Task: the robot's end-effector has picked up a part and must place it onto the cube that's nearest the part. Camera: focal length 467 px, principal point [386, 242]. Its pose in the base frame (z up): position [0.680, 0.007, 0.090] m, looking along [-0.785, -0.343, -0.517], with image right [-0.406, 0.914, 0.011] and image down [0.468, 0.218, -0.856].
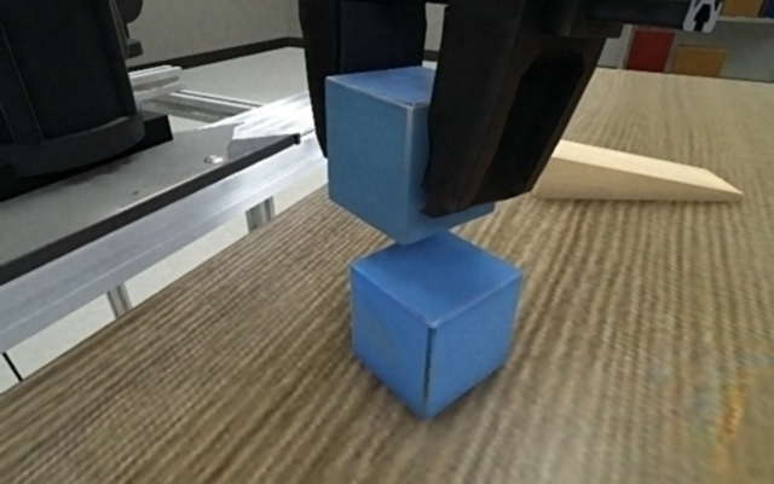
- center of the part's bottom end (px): [410, 205]
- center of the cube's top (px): [434, 266]
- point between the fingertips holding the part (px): [408, 178]
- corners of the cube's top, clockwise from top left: [344, 262], [436, 222], [527, 271], [432, 327]
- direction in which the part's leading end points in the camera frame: [-0.04, 0.86, 0.50]
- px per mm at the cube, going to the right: 4.3
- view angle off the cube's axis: 56°
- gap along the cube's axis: 9.3 mm
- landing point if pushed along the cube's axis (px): [408, 238]

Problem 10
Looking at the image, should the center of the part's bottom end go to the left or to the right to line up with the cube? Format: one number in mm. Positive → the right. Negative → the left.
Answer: 6.7

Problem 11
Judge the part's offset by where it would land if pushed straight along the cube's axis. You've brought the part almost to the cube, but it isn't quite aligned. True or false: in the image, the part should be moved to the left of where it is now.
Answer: False

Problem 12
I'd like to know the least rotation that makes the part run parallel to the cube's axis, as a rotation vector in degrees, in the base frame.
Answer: [1, 1, 0]

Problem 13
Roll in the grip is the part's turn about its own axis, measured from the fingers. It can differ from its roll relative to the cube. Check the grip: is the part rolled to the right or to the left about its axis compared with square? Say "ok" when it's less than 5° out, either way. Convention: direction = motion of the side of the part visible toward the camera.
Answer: ok

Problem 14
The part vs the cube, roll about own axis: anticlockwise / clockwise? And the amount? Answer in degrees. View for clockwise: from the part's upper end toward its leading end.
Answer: 0°

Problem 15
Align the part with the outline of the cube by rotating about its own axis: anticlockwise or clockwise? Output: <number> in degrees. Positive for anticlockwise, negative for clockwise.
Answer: 0

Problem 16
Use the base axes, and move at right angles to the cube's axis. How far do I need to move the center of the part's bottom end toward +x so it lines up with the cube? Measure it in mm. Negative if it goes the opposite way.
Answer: 9.4

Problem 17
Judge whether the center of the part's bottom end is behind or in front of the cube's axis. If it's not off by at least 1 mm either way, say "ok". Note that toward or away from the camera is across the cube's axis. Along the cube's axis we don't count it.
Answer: behind

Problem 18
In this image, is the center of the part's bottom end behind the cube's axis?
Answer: yes

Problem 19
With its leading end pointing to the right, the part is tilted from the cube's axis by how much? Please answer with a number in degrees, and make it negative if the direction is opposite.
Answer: -1

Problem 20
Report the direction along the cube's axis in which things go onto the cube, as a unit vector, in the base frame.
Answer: [0.00, 0.00, -1.00]
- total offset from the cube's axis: 14.0 mm
